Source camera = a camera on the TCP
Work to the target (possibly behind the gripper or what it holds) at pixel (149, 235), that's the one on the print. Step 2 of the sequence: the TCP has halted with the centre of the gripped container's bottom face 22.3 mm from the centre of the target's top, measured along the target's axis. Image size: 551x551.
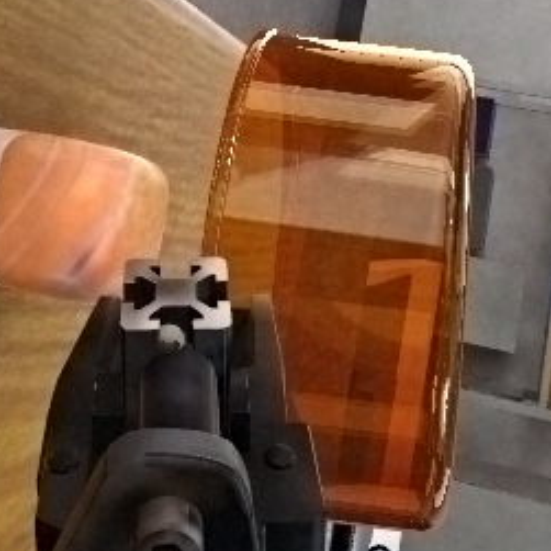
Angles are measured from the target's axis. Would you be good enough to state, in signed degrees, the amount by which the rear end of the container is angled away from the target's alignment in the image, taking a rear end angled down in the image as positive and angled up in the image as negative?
-5°

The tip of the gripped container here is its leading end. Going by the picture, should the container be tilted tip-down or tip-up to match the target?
tip-up

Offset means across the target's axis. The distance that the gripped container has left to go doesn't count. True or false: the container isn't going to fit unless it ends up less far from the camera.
False

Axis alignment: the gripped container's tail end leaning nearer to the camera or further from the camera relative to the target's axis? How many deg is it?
Further, 4°

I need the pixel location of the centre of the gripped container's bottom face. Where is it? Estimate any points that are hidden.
[246, 258]

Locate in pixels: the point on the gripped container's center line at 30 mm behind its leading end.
[410, 278]

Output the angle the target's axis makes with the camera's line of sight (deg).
72°

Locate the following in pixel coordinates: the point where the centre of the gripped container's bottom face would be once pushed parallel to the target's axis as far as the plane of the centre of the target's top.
[134, 233]
